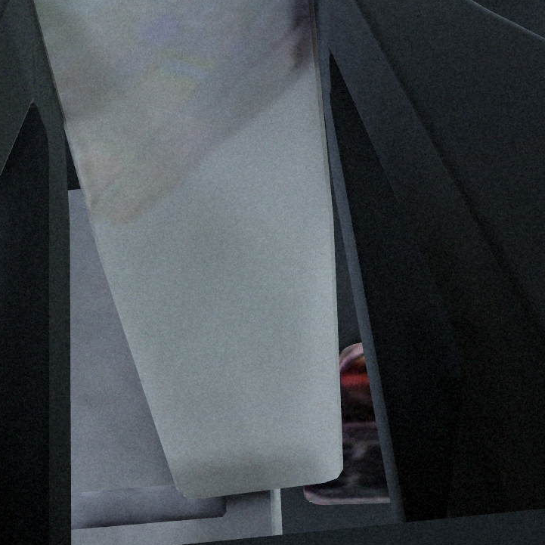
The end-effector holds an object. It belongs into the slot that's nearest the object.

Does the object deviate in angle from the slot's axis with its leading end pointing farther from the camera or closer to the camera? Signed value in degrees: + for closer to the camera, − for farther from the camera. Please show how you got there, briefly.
Leading end at (257, 483)
50 mm back along its center line: (220, 250)
If it were straight, that would be at (213, 208)
The difference has a component of 37.8 px closer to the camera
At about 4.93 px/mm, that's 37.8 / 4.93 = 7.7 mm
Its rear end leans asin(7.7 / 50) = 9° that way, so its leading end points farther from the camera
So: -9

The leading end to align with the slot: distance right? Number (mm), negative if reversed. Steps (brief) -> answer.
Leading end at (257, 483), slot at (132, 505)
Gap along the axis ≈ 1.4 mm
Pushed straight in, it lands at (258, 489)
Its miss has a component of 126.4 px right
Scale that way ≈ 6.67 px/mm
Offset = 126.4 / 6.67 = 19.0 mm
So: -19.0

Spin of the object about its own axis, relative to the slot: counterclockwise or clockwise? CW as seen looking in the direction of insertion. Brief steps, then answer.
Across its leading end, its midline runs from (183, 490) to (331, 475)
Matched to the slot, that would run from (183, 489) to (332, 477)
So it's rolled about 2° counterclockwise
So: counterclockwise

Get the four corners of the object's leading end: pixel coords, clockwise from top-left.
(182, 479), (330, 464), (333, 487), (183, 502)

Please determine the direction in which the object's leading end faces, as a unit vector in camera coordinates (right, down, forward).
[0.09, 0.63, 0.77]

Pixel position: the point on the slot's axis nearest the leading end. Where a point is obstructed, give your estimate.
(131, 499)
